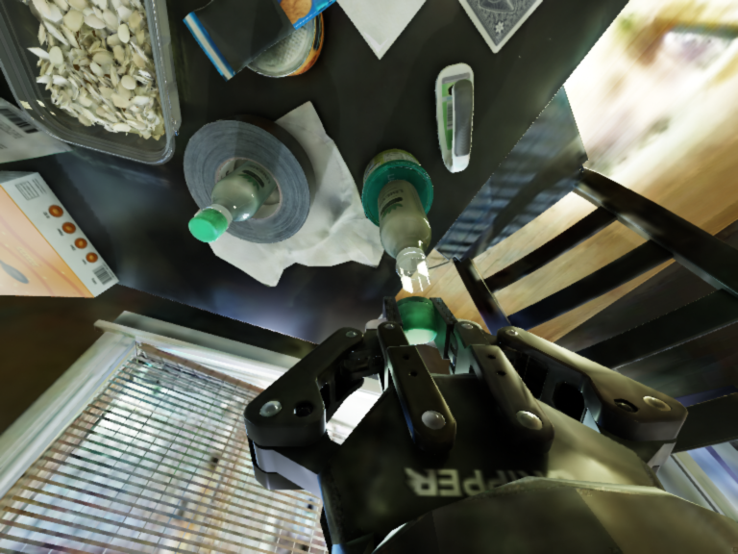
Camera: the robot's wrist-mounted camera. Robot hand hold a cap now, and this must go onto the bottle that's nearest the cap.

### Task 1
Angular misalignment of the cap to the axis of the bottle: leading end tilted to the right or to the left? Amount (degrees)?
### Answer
Right, 3°
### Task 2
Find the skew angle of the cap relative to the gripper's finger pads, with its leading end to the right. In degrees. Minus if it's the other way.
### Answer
1
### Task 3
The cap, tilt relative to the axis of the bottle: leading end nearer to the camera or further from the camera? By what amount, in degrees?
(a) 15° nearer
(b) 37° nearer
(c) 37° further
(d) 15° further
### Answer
a
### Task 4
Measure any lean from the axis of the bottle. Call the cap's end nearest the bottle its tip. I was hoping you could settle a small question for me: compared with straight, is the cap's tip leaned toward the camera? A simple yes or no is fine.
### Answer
Yes
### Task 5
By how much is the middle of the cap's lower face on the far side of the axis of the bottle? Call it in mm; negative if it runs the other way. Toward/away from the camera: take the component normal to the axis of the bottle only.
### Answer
-2.4
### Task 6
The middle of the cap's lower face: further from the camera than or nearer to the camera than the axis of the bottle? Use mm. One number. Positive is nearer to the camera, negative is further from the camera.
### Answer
2.4
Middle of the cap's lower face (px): (412, 306)
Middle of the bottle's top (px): (415, 282)
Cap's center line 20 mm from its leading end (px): (416, 336)
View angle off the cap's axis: 61°
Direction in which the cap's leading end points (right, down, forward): [0.00, -0.80, 0.60]
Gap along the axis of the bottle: 25.2 mm
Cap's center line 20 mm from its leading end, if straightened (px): (417, 331)
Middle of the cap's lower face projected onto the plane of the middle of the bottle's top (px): (408, 281)
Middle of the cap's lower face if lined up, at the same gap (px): (421, 307)
